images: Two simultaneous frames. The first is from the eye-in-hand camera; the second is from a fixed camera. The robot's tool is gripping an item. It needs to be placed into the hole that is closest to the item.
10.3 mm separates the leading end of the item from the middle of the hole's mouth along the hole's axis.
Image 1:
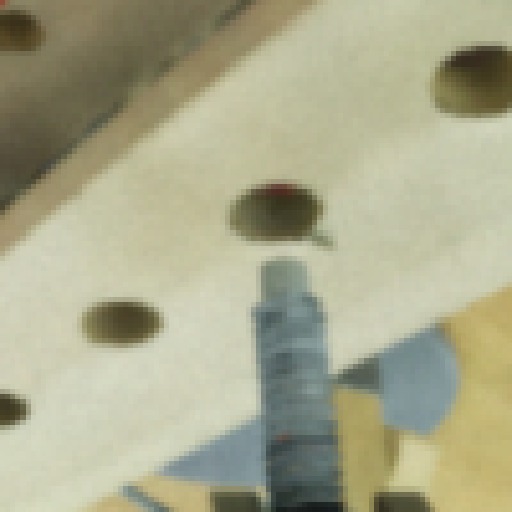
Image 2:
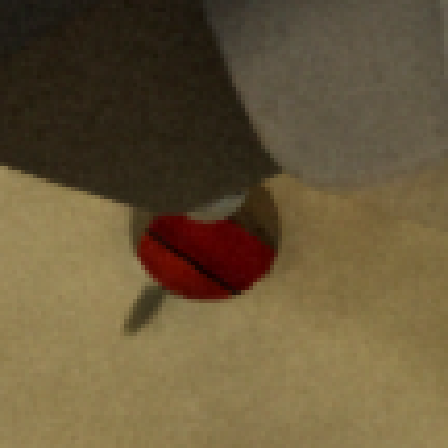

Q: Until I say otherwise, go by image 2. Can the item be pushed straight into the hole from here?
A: Not yet. Tilt the item's rear end 8.8° to the right and 3.2° away from the viewer, pivoting on its leading end. Then slide it straight in.
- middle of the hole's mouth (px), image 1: (276, 215)
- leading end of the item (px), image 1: (283, 266)
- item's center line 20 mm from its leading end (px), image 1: (296, 389)
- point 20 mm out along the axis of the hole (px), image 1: (286, 321)
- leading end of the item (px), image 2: (209, 184)
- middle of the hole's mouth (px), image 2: (205, 226)
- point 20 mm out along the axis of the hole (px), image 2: (203, 135)
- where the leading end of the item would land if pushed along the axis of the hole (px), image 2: (210, 228)
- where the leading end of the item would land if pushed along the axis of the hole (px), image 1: (278, 213)

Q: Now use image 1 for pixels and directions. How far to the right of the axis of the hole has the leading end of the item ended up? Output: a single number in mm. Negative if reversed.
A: +0.2

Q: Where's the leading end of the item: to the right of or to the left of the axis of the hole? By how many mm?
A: 0.2 mm right
